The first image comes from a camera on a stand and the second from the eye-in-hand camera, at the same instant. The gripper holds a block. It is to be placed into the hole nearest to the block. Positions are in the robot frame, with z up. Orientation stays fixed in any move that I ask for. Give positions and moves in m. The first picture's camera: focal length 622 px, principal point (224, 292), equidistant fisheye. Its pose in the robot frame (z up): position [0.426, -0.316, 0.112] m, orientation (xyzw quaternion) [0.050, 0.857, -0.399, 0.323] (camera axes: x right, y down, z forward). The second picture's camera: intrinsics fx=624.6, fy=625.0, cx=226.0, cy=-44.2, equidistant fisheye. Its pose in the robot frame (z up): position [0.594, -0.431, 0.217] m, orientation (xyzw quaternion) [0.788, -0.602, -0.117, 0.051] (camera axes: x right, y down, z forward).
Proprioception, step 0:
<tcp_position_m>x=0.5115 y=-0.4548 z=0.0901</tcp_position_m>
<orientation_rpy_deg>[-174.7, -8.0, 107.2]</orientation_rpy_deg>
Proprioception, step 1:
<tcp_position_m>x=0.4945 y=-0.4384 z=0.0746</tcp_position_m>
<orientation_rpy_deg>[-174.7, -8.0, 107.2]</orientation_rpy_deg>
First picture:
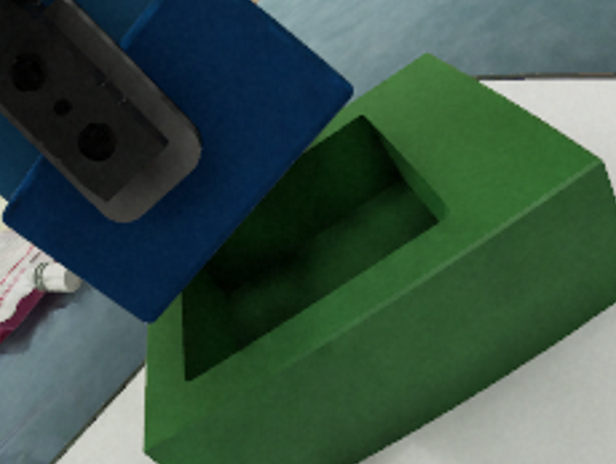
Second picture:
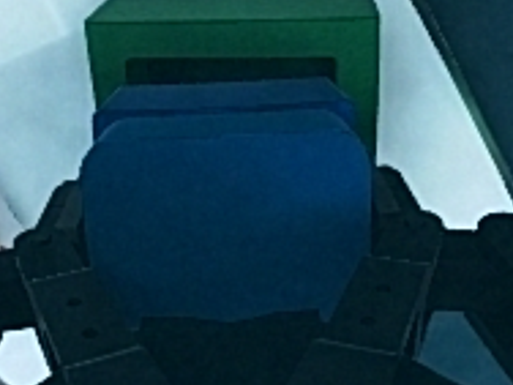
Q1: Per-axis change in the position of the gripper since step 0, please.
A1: x=-0.0170 y=0.0164 z=-0.0155

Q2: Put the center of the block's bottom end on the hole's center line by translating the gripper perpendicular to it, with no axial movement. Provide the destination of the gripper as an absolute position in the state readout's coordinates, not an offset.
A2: x=0.4947 y=-0.4381 z=0.0746
